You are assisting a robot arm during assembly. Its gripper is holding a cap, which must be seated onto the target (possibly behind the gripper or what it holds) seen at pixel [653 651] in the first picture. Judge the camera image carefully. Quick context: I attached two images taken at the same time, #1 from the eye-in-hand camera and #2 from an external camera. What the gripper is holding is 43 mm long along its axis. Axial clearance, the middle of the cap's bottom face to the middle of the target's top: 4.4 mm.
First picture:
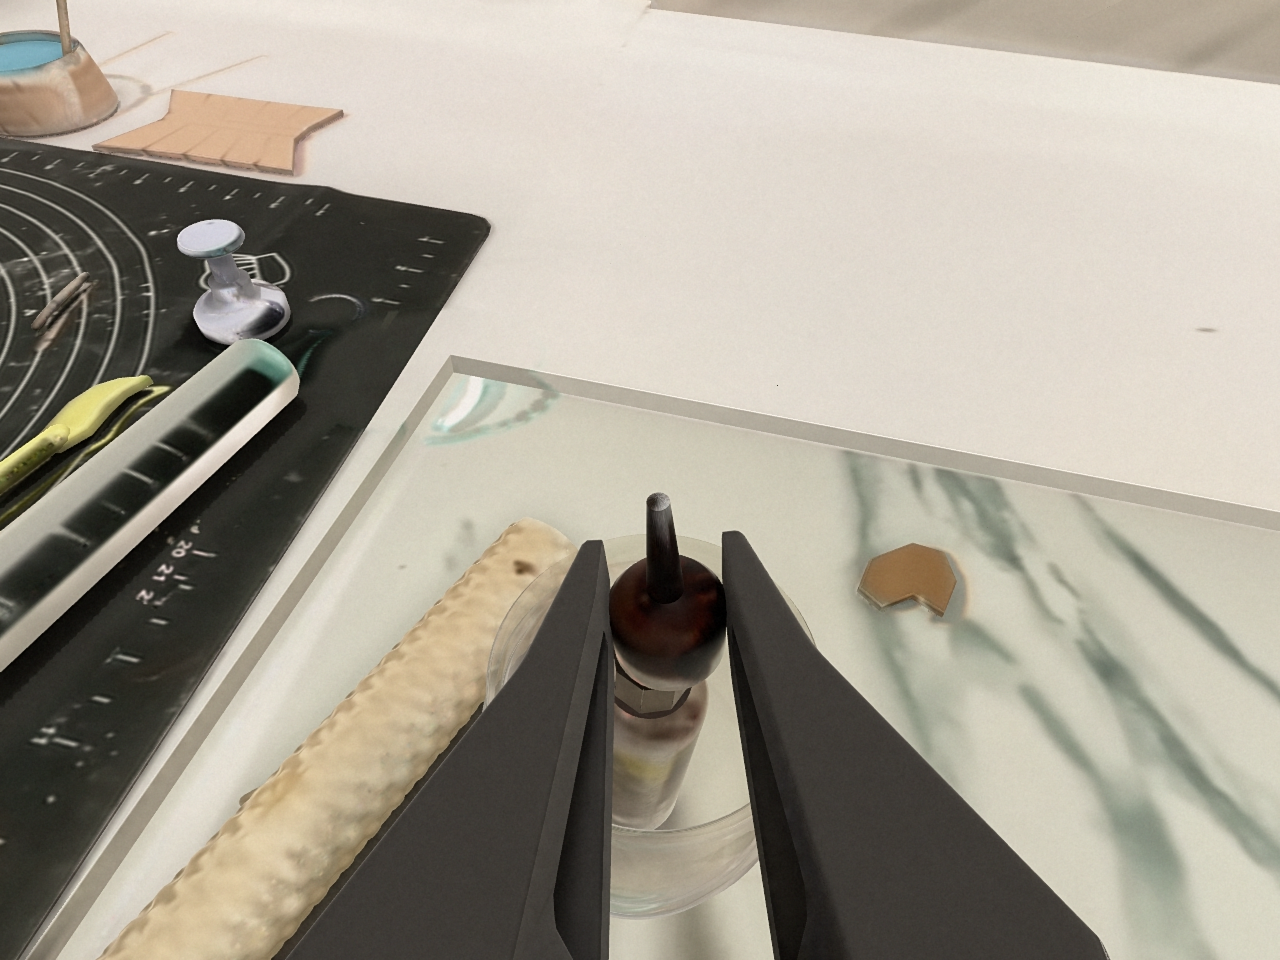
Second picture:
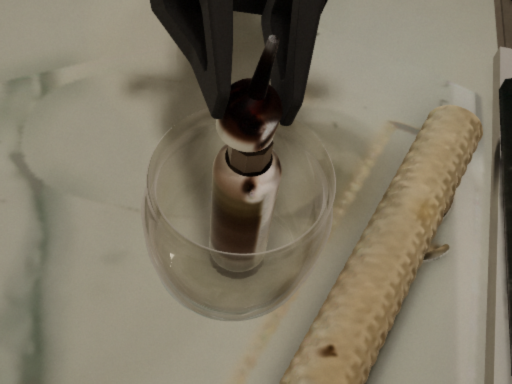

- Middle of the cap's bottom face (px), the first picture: (669, 641)
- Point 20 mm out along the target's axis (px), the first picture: (660, 595)
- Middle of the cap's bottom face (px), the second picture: (244, 130)
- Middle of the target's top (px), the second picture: (251, 138)
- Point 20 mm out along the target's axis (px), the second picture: (257, 101)
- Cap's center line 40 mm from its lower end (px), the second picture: (272, 44)
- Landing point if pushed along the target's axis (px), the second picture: (243, 138)
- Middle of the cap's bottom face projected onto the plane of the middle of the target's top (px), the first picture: (667, 652)
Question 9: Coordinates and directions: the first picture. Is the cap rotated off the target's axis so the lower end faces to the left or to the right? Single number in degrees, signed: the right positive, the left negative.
6.9
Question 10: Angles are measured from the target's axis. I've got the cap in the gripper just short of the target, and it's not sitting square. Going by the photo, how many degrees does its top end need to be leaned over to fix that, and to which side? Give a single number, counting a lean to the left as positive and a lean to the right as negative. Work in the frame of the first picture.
-6.9°
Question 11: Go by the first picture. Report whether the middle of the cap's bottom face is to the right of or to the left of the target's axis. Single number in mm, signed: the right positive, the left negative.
2.8
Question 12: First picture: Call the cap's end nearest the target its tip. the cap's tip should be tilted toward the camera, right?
yes
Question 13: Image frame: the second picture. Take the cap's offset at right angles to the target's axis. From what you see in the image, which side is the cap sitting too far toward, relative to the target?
The left
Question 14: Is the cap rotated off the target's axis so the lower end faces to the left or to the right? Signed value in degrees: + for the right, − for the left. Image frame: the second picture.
-6.9
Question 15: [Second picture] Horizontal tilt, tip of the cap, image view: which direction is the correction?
Right
